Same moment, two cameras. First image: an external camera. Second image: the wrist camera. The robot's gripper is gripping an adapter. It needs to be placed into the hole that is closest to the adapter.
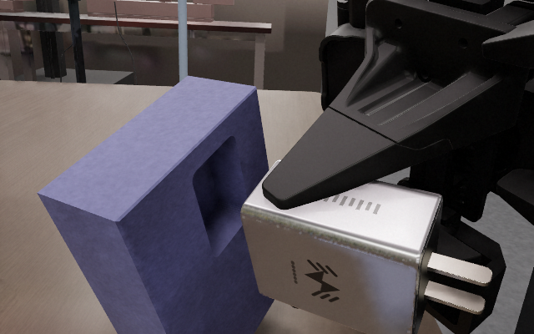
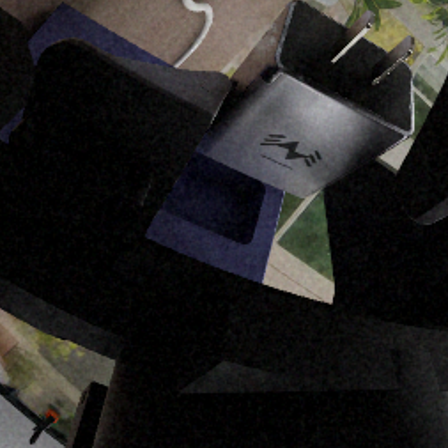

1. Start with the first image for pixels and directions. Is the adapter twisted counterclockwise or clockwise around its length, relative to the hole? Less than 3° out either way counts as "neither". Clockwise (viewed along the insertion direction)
neither
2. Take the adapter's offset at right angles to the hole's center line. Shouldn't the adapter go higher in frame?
Yes
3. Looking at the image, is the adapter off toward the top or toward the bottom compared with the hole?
It's off toward the bottom of the image.
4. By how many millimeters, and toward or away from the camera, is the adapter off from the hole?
12.9 mm toward the camera.
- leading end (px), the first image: [268, 228]
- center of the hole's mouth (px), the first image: [224, 198]
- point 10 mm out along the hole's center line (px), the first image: [246, 204]
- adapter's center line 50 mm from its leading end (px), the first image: [420, 273]
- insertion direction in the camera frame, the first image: [-0.87, -0.21, 0.45]
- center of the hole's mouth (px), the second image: [208, 193]
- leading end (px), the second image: [262, 145]
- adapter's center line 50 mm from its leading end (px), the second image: [349, 69]
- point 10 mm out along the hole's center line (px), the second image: [217, 185]
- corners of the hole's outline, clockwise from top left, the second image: [169, 137], [267, 184], [250, 247], [141, 199]
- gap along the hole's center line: 27.7 mm
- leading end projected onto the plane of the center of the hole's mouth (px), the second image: [232, 172]
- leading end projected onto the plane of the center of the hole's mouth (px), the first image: [202, 207]
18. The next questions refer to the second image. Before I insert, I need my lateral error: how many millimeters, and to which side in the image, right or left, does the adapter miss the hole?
8.9 mm, right
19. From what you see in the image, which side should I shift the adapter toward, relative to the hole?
The left
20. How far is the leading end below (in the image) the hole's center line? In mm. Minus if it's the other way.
-10.9
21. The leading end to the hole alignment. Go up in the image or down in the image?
down
